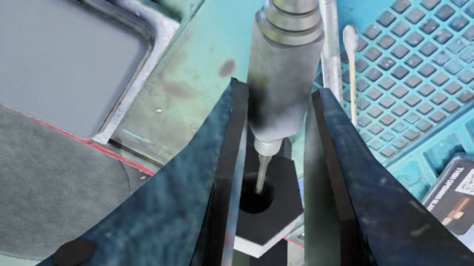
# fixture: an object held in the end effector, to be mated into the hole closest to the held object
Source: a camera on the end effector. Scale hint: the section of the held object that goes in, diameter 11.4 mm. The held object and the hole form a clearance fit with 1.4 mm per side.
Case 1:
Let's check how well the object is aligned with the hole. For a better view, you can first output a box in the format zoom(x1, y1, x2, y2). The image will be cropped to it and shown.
zoom(180, 110, 300, 230)
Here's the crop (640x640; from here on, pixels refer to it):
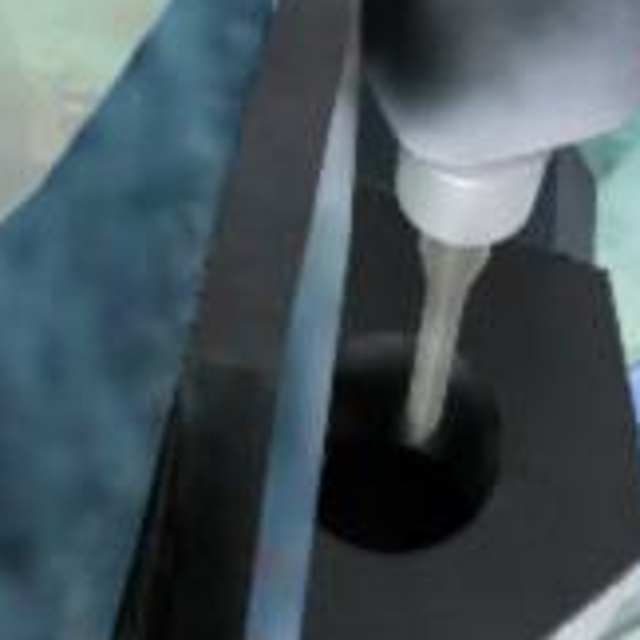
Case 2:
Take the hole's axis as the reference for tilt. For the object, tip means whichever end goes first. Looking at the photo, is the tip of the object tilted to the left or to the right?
To the left.
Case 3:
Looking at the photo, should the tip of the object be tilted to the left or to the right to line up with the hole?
To the right.
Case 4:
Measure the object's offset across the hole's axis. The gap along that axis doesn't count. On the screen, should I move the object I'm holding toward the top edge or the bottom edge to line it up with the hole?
top
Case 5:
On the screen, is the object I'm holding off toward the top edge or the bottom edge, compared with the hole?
bottom
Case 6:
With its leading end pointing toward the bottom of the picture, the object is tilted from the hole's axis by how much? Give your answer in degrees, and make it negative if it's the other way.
19
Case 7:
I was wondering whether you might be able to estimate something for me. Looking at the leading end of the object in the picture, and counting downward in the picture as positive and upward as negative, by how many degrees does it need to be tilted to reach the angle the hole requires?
-19°
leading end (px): [420, 432]
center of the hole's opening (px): [392, 441]
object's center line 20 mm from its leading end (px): [454, 249]
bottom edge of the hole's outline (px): [393, 553]
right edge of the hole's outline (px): [504, 441]
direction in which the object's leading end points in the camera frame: [-0.06, 0.60, 0.80]
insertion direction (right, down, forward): [0.01, 0.30, 0.95]
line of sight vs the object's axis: 31°
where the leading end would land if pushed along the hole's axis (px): [417, 454]
